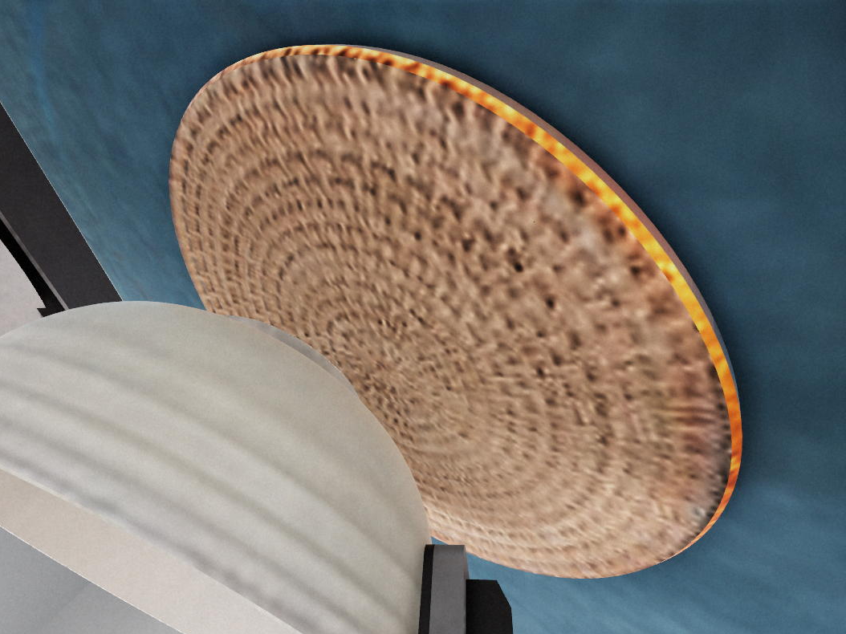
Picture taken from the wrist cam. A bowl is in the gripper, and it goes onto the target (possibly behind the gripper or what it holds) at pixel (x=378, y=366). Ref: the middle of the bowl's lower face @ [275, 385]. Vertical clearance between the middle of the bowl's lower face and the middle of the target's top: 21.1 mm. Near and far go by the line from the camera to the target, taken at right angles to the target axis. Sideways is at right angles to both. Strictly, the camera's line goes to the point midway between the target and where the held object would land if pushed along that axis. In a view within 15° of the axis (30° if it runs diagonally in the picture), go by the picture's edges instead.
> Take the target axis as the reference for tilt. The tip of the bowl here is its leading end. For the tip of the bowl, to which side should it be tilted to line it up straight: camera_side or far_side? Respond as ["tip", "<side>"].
["tip", "camera_side"]
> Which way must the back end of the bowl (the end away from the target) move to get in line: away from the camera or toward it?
Away from the camera
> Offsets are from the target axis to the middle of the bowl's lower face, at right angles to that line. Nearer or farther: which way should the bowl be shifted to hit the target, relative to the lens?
Nearer
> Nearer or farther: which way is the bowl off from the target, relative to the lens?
Farther
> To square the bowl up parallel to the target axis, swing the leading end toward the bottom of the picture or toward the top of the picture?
down
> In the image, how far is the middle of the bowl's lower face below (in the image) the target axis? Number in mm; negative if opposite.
-15
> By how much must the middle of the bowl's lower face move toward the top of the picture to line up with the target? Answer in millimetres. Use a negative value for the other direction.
-15
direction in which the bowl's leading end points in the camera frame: [0.42, -0.75, 0.51]
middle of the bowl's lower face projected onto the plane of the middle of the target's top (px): [327, 338]
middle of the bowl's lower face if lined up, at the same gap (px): [327, 419]
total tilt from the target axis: 15°
